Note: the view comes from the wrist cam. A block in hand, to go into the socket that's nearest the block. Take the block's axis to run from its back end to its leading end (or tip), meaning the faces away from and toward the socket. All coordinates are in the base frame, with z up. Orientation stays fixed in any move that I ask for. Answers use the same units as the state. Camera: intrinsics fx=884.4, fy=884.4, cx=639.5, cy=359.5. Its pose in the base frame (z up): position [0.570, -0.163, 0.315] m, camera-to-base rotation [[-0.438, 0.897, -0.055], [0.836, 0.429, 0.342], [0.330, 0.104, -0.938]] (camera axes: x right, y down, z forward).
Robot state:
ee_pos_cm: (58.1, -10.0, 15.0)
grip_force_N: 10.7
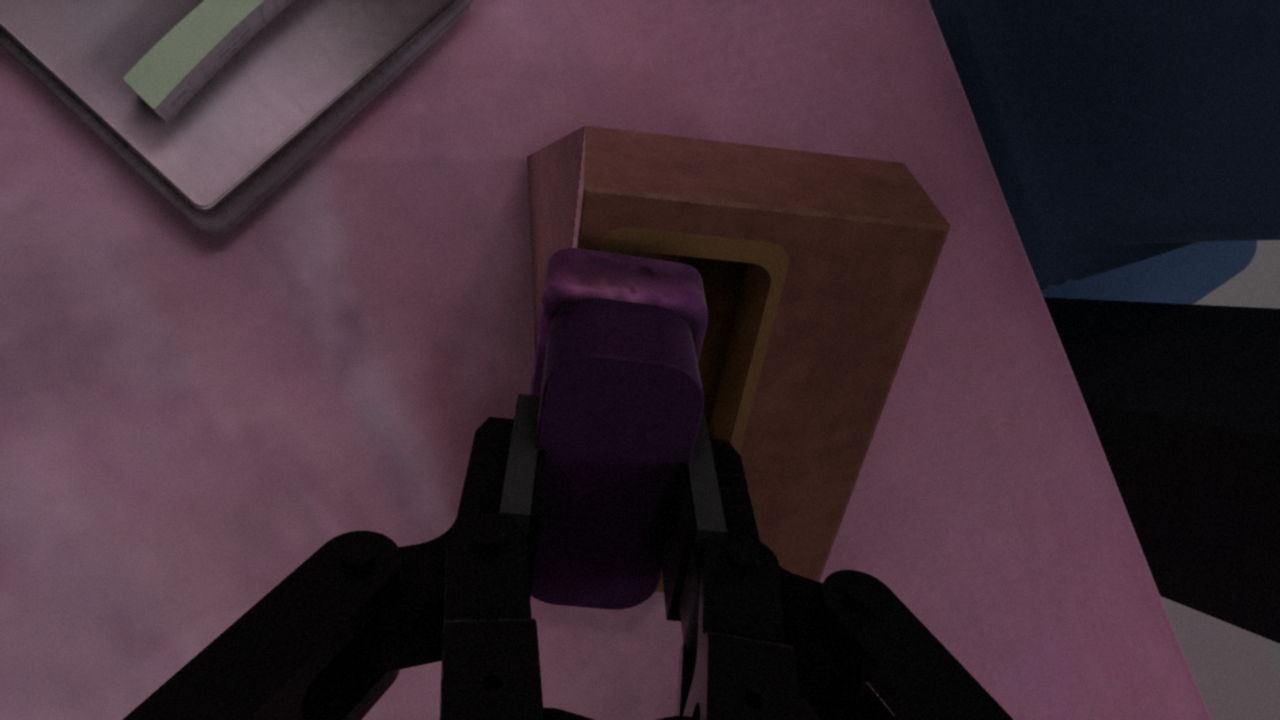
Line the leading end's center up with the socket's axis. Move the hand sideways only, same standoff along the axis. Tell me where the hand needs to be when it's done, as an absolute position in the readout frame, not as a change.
(57.9, -8.3, 15.1)
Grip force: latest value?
10.7 N
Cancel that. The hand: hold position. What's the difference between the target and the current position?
(0.0, 0.0, 0.0)
